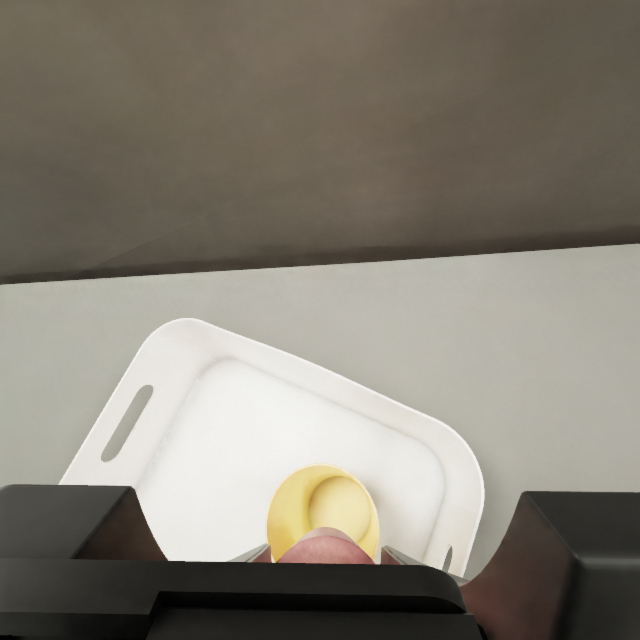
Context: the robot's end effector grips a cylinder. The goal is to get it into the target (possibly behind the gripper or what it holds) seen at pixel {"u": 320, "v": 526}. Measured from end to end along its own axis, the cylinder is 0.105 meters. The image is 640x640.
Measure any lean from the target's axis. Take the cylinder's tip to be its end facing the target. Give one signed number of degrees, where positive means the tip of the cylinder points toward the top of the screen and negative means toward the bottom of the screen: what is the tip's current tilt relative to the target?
-8
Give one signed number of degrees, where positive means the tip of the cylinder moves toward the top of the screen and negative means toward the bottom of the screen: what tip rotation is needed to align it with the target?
8
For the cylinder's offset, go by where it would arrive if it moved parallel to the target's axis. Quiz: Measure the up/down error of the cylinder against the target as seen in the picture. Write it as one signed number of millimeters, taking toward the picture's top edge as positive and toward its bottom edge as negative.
-19.4 mm
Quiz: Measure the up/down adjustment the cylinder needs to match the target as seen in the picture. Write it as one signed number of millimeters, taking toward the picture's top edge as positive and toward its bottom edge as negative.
+19.4 mm
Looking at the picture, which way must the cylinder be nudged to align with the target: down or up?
Up
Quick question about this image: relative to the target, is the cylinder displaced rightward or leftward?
It's displaced rightward.
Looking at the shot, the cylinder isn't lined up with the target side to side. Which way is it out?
Right
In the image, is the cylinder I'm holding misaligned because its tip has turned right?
No
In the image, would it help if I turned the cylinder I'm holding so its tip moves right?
Yes
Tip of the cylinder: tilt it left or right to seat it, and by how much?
Right by 11°
